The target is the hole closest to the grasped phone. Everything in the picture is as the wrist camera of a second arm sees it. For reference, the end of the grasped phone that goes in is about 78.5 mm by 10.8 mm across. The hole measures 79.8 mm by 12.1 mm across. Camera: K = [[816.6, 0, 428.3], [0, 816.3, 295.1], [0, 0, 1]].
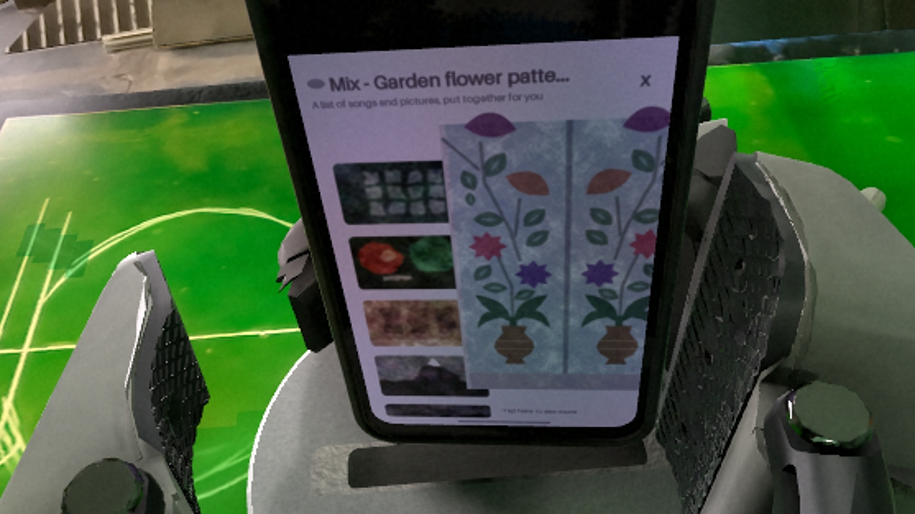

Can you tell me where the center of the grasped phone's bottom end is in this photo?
(502, 433)

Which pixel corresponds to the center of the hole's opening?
(496, 456)

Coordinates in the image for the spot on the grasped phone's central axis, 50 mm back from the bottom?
(494, 299)

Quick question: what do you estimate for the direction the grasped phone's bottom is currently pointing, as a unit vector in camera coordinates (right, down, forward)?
[0.10, 0.72, 0.68]

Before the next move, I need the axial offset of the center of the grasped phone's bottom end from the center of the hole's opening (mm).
2 mm

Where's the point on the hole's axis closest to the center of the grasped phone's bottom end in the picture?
(496, 452)

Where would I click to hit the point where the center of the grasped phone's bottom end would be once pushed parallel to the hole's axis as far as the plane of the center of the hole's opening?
(502, 436)

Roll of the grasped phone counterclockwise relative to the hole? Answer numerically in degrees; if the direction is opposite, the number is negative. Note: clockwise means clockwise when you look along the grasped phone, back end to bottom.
-9

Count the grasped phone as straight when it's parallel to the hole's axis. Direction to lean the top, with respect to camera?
Toward the camera.

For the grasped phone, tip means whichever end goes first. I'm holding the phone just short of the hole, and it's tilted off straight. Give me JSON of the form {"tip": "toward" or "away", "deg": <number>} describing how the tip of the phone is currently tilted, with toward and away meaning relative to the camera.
{"tip": "toward", "deg": 5}

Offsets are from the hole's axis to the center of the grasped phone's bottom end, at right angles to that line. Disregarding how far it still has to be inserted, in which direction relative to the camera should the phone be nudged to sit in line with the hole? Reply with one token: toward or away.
toward

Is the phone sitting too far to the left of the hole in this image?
No
